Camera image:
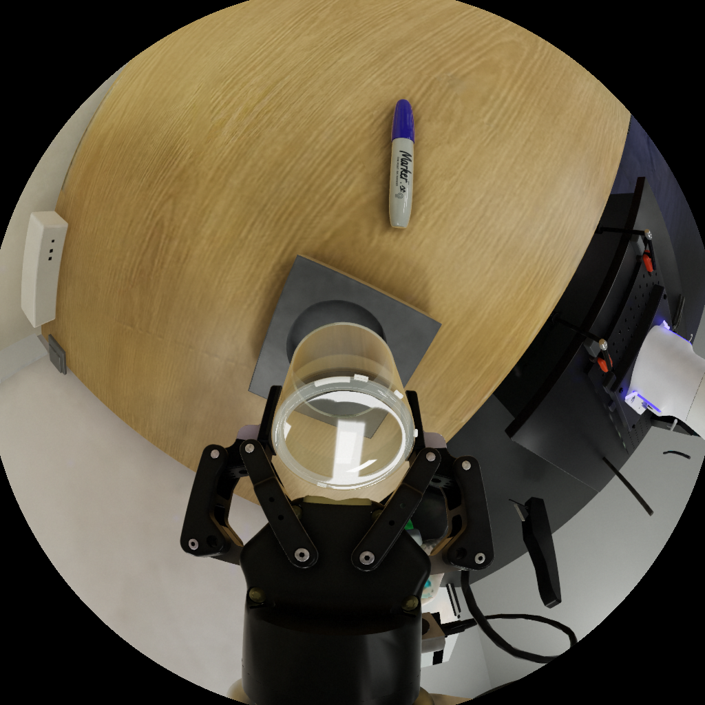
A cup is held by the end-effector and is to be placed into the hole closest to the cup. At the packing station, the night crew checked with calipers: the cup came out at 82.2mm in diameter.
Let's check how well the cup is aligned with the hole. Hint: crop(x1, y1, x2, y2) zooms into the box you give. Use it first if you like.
crop(190, 200, 470, 480)
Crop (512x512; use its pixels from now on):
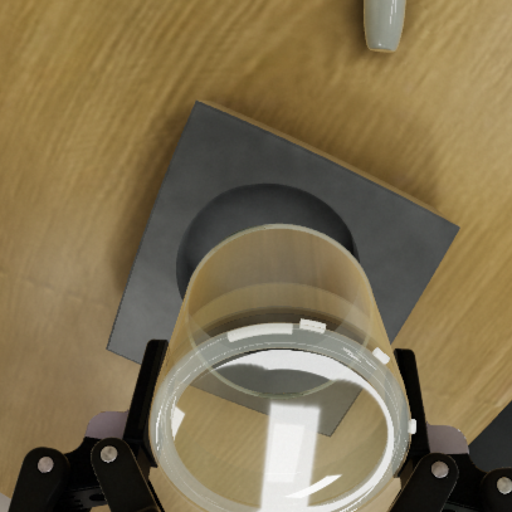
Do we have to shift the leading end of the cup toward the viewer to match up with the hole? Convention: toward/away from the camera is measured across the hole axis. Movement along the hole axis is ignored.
Yes
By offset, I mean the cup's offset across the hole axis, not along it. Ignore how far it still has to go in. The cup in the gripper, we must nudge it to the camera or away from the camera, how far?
To the camera, 10.4 mm.
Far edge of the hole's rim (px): (260, 357)
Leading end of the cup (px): (278, 316)
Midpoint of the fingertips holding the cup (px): (281, 340)
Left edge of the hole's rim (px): (174, 268)
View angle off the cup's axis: 24 deg
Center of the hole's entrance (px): (266, 276)
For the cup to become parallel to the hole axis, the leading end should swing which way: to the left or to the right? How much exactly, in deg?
Right, 1 deg
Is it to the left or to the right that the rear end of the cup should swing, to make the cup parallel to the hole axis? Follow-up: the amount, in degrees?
Left, 1 deg
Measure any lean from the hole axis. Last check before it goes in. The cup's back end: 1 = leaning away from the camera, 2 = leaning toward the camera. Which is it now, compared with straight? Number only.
2
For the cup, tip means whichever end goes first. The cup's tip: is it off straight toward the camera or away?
Away, by 2°.
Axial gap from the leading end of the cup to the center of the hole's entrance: 20.0 mm
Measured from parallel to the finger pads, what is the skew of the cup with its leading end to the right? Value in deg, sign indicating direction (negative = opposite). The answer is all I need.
-2
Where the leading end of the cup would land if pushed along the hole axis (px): (279, 298)
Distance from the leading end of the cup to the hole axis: 12.4 mm
